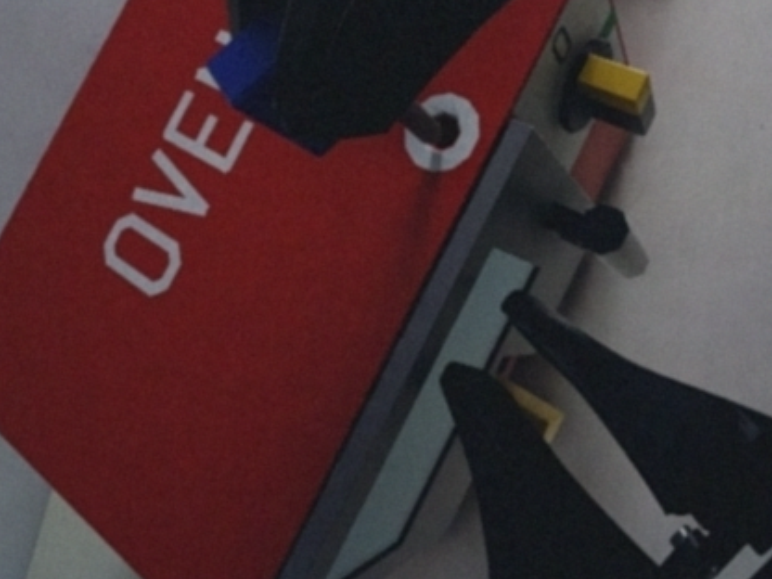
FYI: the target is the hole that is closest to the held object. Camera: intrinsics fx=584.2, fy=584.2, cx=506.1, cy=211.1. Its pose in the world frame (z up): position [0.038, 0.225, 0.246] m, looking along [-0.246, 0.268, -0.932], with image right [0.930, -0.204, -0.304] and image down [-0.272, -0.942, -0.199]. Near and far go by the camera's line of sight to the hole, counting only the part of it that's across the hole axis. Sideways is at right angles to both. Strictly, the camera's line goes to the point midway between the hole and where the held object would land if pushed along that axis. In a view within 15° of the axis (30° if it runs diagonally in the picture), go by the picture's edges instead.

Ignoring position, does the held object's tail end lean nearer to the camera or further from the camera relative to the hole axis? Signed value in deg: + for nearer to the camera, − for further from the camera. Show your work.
If it were straight, the held object would be seen about 31° from end-on
It's seen about 31° from end-on
Its tail end leans 31 - 31 = 0°
Final answer: 0
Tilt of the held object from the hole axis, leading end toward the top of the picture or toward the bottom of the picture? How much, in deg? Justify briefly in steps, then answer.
Leading end at (437, 139)
10 mm back along its center line: (421, 124)
If it were straight, that would be at (419, 126)
The difference has a component of 2.6 px toward the top of the picture
At about 4.34 px/mm, that's 2.6 / 4.34 = 0.6 mm
Its tail end leans asin(0.6 / 10) = 3° that way, so its leading end points toward the bottom of the picture
Final answer: down, 3°
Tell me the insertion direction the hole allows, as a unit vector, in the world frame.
[0.00, 0.00, -1.00]
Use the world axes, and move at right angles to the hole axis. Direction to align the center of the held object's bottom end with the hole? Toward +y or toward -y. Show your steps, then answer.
Move toward the bottom of the picture ≈ -2.1 mm, along [-0.79, -0.61, 0.00]
Move further from the camera ≈ 1.5 mm, along [-0.61, 0.79, 0.00]
y: -2.1 × -0.61 + 1.5 × 0.79 = 2.5 mm
Final answer: +y
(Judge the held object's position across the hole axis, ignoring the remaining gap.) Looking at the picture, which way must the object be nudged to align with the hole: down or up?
Up
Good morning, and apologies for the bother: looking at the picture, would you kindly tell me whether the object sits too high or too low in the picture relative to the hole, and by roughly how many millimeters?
Too low, by 2.1 mm
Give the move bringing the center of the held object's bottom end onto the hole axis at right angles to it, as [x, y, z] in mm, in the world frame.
[0.7, 2.5, 0.0]
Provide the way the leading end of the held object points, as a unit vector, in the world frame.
[-0.05, -0.03, -1.00]
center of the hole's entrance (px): (441, 132)
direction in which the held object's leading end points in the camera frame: [0.27, 0.24, 0.93]
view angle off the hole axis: 31°
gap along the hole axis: 1.6 mm
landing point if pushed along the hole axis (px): (440, 142)
